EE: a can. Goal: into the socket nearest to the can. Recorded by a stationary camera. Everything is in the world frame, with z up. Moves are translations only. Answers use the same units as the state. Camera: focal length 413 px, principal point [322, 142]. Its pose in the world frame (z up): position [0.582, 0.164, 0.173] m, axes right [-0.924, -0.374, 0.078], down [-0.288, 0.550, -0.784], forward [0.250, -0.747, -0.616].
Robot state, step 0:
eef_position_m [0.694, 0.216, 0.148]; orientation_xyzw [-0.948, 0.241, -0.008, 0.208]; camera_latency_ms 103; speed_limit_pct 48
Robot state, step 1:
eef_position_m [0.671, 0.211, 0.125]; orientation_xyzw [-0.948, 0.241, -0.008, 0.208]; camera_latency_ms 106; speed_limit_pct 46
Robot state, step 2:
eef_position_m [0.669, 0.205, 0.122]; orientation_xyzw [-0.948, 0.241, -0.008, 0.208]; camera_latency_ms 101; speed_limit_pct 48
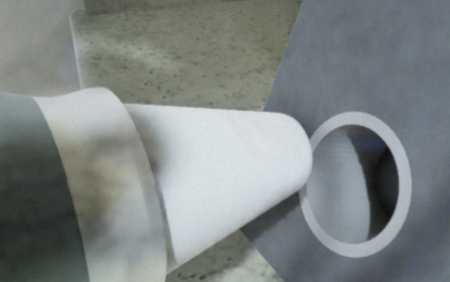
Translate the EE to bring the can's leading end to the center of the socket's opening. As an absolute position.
[0.659, 0.190, 0.103]
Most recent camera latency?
101 ms
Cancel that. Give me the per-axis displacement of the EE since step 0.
[-0.025, -0.011, -0.026]
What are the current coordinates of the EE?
[0.669, 0.205, 0.122]
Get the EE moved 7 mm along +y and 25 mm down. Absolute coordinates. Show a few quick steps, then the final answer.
Now at [0.669, 0.205, 0.122]
Move by [0.000, 0.007, -0.025]
x: 0.669 + 0.000 = 0.669
y: 0.205 + 0.007 = 0.212
z: 0.122 - 0.025 = 0.097
Final answer: [0.669, 0.212, 0.097]
